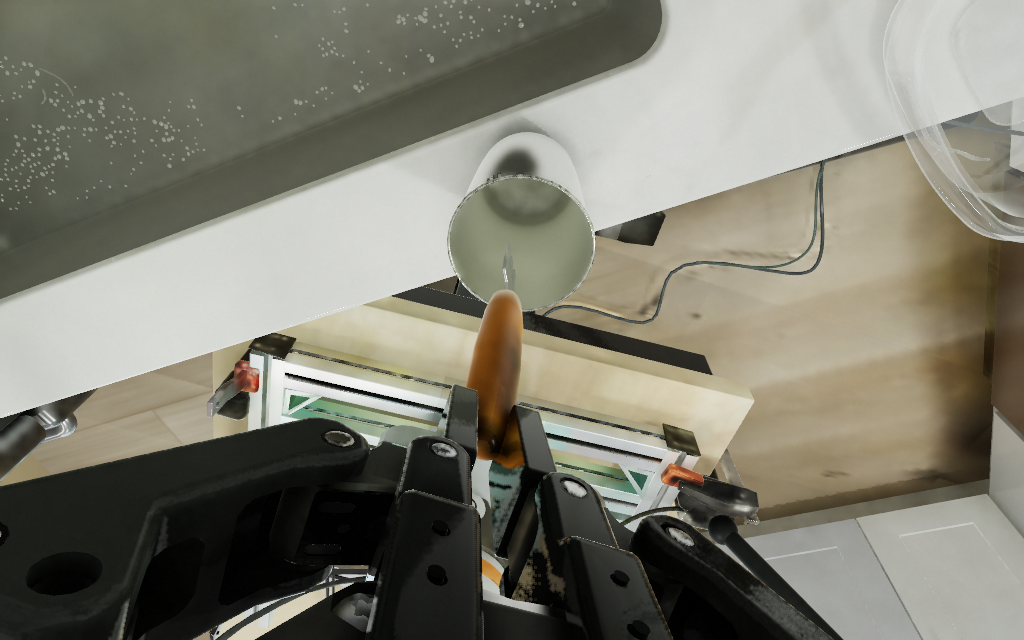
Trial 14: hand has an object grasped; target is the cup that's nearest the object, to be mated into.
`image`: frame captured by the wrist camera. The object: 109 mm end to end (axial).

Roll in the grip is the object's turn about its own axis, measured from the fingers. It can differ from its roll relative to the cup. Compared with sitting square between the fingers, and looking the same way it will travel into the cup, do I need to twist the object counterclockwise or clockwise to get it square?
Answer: clockwise

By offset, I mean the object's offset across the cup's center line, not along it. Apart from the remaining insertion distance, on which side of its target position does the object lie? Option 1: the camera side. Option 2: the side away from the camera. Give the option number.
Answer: 1

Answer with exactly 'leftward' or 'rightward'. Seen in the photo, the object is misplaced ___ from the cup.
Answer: leftward

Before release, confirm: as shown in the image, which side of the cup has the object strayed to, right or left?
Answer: Left
